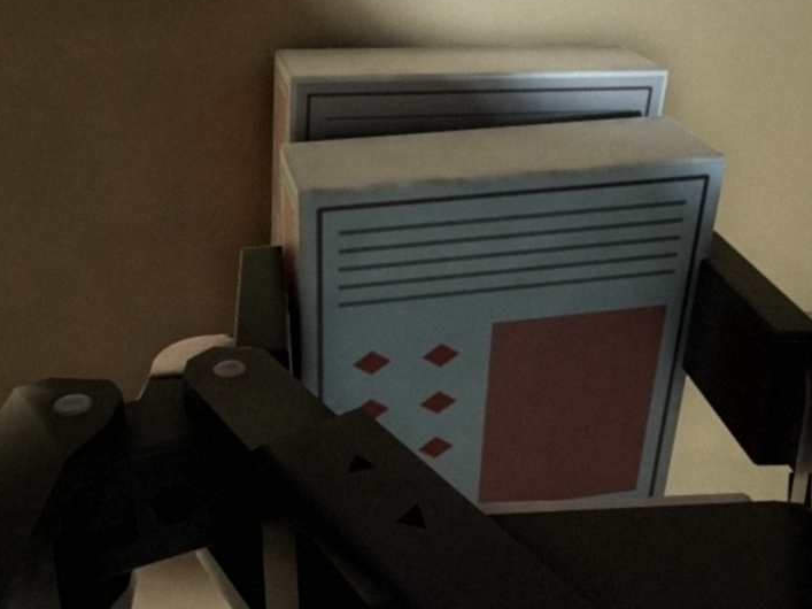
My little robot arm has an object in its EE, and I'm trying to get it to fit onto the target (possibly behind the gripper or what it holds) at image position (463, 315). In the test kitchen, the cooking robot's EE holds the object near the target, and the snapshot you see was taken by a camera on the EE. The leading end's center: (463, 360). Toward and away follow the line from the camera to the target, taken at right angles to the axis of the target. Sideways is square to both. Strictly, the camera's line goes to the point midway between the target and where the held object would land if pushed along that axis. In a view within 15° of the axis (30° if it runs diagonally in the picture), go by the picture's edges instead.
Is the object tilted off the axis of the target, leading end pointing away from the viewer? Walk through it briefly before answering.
If it were straight, the object would be seen about 38° from end-on
It's seen about 40° from end-on
Its tail end leans 40 - 38 = 2° away from the viewer, so its leading end points toward the viewer
Answer: no
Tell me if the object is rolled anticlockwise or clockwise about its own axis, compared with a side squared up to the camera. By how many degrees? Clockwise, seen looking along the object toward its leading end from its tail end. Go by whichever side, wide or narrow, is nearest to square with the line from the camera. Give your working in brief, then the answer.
Across its leading end, its midline runs from (284, 380) to (632, 341)
Square to the camera, that would run from (304, 443) to (625, 274)
So it's rolled about 27° clockwise
Answer: clockwise, 27°
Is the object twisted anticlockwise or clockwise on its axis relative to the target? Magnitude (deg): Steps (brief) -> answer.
Across its leading end, its midline runs from (284, 380) to (632, 341)
Matched to the target, that would run from (284, 372) to (631, 348)
So it's rolled about 3° anticlockwise
Answer: anticlockwise, 3°
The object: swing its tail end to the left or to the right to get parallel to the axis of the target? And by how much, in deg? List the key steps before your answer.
Leading end at (463, 360)
10 mm back along its center line: (482, 394)
If it were straight, that would be at (482, 392)
The difference has a component of 1.4 px to the left
At about 5.86 px/mm, that's 1.4 / 5.86 = 0.2 mm
Its tail end leans asin(0.2 / 10) = 1° that way, so its leading end points to the right
Answer: right, 1°
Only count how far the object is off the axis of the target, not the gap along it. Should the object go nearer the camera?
Yes
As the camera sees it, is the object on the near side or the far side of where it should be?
the far side
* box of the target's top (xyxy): [277, 68, 673, 532]
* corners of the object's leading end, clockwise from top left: (279, 142), (667, 113), (604, 525), (289, 570)
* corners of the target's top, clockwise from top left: (288, 74), (673, 68), (597, 500), (277, 532)
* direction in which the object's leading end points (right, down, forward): [-0.17, -0.40, 0.90]
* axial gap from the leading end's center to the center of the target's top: 3.0 mm
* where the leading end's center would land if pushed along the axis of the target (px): (458, 350)
